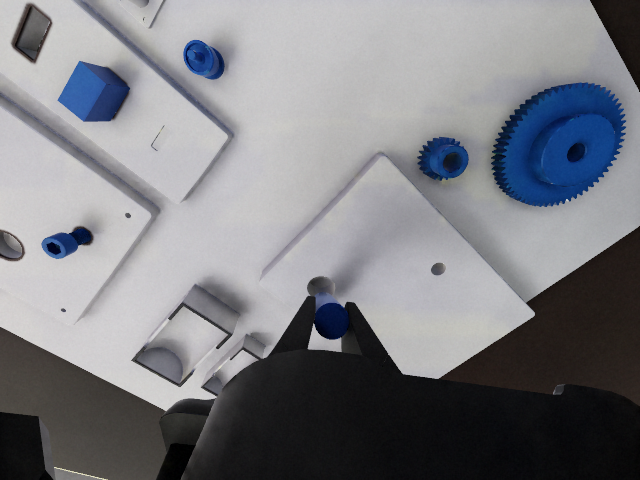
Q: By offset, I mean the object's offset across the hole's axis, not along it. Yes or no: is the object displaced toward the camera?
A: No
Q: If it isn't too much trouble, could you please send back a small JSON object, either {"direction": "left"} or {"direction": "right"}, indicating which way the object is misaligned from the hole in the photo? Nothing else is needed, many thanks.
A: {"direction": "right"}
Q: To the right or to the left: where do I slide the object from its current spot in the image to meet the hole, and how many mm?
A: To the left, 1.2 mm
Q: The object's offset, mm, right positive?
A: 1.2 mm
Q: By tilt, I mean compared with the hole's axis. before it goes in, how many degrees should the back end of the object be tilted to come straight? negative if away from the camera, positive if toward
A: -28.8°
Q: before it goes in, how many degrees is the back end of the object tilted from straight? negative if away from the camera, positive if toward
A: +28.8°
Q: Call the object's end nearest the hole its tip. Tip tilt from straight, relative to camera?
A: 28.8° away from the camera.
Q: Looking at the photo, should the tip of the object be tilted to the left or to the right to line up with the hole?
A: To the right.
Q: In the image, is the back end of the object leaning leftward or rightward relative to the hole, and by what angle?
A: Rightward, 4.2°
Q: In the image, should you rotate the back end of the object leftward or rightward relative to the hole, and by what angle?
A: Leftward, 4.2°
